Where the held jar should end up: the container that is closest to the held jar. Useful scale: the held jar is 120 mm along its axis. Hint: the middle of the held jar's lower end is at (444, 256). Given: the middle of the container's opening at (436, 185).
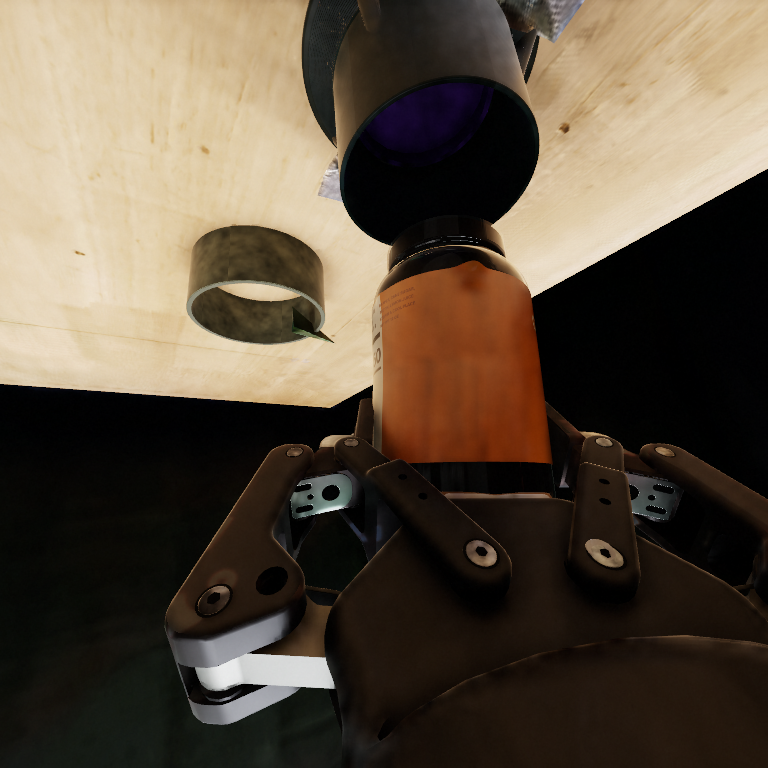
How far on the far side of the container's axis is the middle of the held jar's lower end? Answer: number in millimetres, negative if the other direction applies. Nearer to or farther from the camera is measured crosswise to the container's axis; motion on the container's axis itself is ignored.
31.2
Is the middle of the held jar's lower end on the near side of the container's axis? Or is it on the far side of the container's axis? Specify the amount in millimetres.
far side, 31.2 mm
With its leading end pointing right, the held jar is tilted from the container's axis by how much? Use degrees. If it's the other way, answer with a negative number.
4.9
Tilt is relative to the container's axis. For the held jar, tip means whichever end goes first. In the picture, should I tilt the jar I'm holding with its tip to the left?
Yes
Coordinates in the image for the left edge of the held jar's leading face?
(388, 266)
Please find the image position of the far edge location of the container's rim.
(445, 244)
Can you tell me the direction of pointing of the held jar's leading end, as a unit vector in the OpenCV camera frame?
[0.00, -0.96, 0.27]
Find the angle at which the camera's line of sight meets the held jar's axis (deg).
55.0°
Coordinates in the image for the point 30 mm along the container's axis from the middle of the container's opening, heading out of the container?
(446, 246)
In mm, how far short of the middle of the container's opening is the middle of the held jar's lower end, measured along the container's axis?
12.1 mm
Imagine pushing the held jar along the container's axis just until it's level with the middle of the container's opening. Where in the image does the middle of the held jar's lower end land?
(441, 236)
